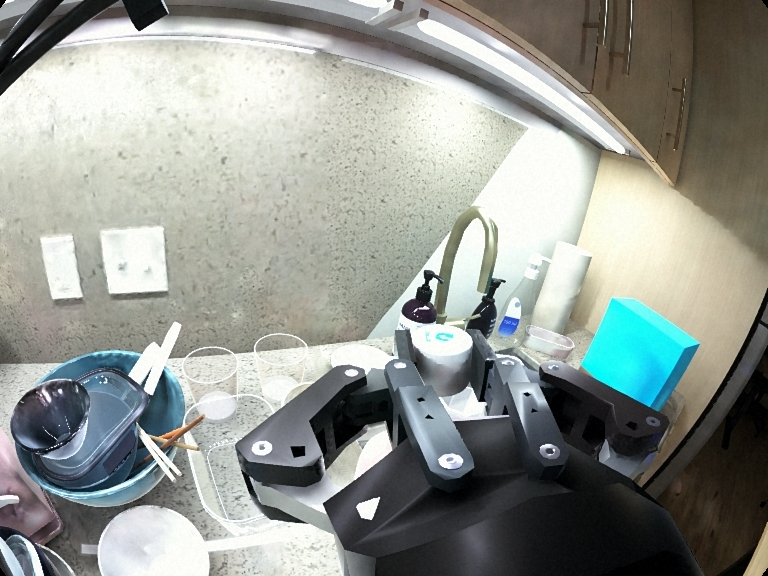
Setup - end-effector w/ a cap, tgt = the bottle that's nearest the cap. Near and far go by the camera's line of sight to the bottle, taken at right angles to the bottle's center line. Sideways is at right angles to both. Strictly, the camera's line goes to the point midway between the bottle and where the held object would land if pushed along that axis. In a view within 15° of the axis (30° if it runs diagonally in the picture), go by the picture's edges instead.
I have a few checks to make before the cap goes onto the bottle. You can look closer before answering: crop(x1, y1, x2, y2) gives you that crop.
crop(340, 290, 530, 480)
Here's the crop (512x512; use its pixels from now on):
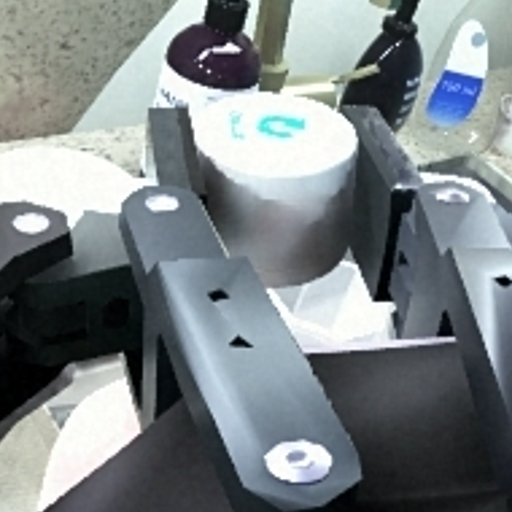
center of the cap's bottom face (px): [263, 235]
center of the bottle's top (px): [329, 294]
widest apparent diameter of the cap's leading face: 171 px
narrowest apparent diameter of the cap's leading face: 100 px
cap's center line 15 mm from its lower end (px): [271, 169]
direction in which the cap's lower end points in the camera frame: [-0.02, 0.93, 0.36]
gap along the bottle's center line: 14.2 mm
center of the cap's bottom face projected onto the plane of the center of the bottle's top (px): [244, 289]
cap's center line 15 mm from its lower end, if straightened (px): [284, 172]
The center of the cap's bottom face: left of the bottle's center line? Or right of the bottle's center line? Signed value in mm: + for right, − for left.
-16.4
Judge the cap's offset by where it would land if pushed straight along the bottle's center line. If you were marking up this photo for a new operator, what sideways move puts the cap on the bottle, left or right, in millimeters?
Right, 16.4 mm
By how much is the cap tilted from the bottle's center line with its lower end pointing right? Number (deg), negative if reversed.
9.3
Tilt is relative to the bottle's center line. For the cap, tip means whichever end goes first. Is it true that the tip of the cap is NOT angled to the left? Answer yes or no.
yes
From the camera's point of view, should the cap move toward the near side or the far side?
Toward the far side.
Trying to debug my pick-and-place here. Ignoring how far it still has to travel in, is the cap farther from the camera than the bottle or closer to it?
Closer
